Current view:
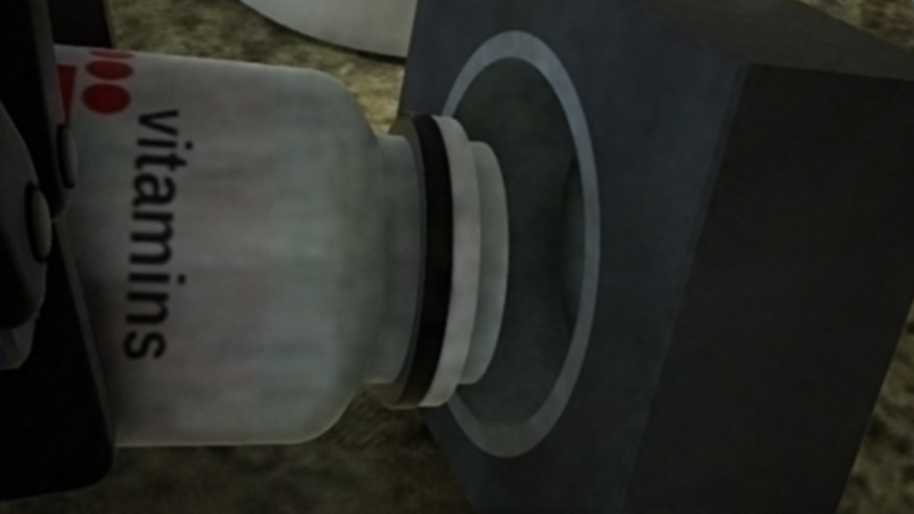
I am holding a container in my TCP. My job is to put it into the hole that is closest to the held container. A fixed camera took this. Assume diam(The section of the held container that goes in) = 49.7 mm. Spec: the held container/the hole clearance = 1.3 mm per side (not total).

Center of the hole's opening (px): (496, 242)
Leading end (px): (472, 262)
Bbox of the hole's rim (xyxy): [428, 56, 585, 430]
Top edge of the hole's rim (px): (499, 58)
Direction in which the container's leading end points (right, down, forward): [0.94, 0.06, 0.33]
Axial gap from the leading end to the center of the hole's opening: 2.9 mm
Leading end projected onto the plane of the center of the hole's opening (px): (491, 262)

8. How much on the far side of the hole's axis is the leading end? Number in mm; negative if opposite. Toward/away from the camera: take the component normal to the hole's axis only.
1.5

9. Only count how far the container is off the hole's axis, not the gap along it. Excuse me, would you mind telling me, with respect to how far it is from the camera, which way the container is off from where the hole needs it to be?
Too far from the camera

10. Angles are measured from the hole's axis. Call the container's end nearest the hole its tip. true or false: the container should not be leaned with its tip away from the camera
false

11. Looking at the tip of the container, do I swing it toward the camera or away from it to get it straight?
Away

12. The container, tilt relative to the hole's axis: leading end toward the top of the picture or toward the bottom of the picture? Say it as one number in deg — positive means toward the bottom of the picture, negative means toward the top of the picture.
2
